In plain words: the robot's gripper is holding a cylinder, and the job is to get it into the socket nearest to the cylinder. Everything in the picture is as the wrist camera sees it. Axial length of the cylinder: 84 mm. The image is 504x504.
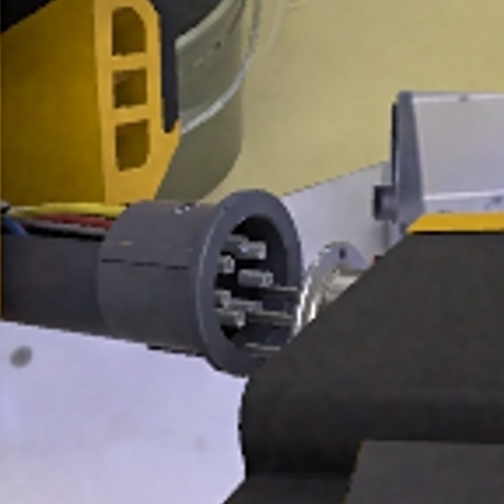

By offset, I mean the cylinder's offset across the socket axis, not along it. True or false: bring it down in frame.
False

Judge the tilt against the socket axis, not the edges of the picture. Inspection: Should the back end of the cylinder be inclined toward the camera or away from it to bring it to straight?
The back end should be inclined 6° toward the camera.

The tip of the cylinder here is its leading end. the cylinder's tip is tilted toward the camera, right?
yes
